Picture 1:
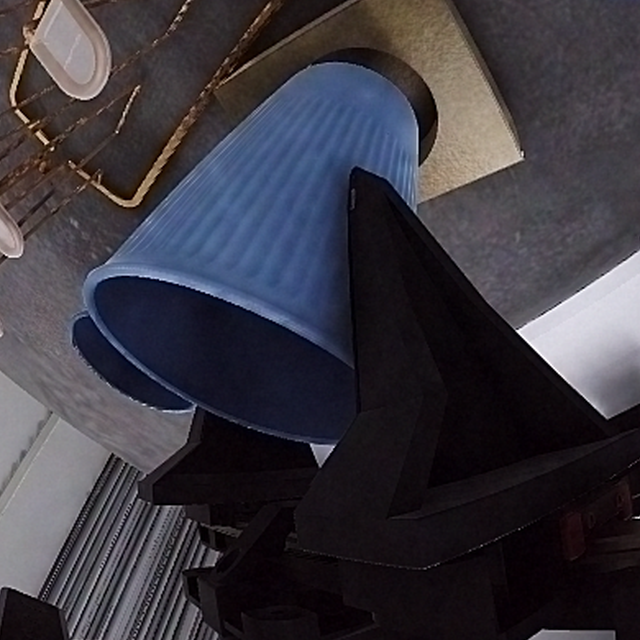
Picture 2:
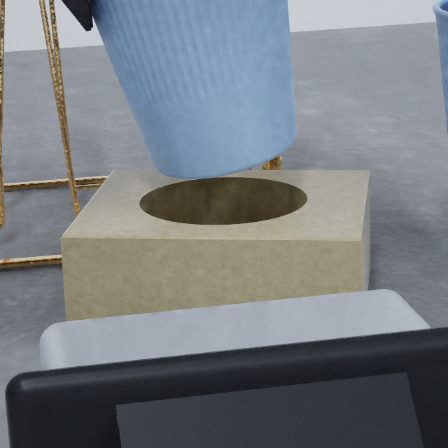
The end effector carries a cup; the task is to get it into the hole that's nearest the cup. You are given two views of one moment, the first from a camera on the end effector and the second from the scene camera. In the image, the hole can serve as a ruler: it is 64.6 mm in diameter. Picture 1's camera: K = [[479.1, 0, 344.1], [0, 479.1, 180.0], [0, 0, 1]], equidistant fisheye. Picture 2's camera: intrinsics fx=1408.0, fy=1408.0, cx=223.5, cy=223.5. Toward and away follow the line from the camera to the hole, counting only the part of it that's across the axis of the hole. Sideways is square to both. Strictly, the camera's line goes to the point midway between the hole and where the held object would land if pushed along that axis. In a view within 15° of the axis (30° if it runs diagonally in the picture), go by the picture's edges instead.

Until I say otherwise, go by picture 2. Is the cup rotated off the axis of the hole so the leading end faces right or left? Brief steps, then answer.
Leading end at [225, 150]
50 mm back along its center line: [196, 26]
If it were straight, that would be at [221, 21]
The difference has a component of 24.5 px left
At about 2.68 px/mm, that's 24.5 / 2.68 = 9.1 mm
Its back end leans asin(9.1 / 50) = 10° that way, so its leading end points right
Answer: Right
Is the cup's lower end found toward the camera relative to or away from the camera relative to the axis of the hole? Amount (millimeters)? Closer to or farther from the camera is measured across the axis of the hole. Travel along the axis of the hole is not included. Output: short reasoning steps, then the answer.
Picture 2: leading end at [225, 150], hole at [223, 199]
Picture 1: leading end at [346, 125], hole at [361, 121]
Let g be the gap along the axis, d the offset away from picture 2's camera, and s the offset to the right in picture 2
s ≈ 1.4 mm
In picture 2 it looks 18.9 mm out along the axis: 0.96 g + 0.28 d = 18.9
In picture 1 it looks -4.7 mm across the axis (right is positive): -0.86 d + 0.51 s = -4.7
Solving: g = 17.9 mm, d = 6.3 mm
Answer: Away, 6.3 mm
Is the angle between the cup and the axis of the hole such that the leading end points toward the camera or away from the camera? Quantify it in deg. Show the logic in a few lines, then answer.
If it were straight, the cup would be seen about 76° from end-on
It's seen about 71° from end-on
Its back end leans 76 - 71 = 5° toward the camera, so its leading end points away from the camera
Answer: Away, 5°
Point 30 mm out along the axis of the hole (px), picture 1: [348, 154]
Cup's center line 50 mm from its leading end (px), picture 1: [304, 217]
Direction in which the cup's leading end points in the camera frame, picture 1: [0.27, -0.65, 0.71]
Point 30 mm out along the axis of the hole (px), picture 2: [220, 123]
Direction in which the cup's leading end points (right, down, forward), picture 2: [0.21, 0.90, 0.38]
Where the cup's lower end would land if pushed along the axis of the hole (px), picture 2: [226, 195]
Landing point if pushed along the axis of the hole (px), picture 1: [354, 108]
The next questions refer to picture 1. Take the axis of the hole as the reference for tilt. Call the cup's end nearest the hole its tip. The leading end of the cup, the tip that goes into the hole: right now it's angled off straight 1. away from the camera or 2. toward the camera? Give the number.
2
